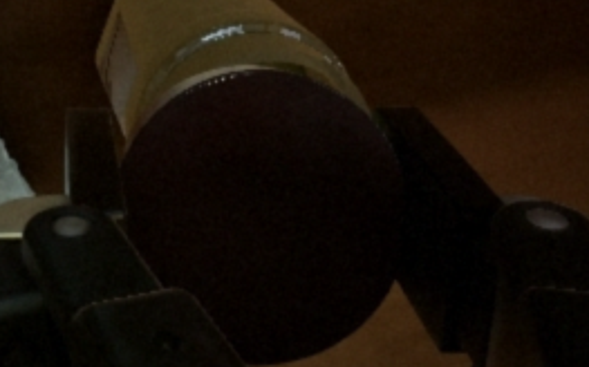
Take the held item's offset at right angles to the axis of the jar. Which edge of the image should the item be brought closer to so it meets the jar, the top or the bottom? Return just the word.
top

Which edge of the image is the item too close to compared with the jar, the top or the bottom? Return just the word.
bottom

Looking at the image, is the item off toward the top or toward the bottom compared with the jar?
It's off toward the bottom of the image.

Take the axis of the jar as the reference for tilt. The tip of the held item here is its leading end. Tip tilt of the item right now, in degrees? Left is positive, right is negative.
-4°

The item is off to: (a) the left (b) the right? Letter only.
a

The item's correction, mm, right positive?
6.7 mm

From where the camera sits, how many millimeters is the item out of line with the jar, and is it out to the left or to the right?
6.7 mm, to the left

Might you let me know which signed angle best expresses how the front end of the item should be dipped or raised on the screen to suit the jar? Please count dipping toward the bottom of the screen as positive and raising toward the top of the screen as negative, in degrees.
-15°

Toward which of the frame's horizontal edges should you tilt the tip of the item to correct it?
Toward the top edge
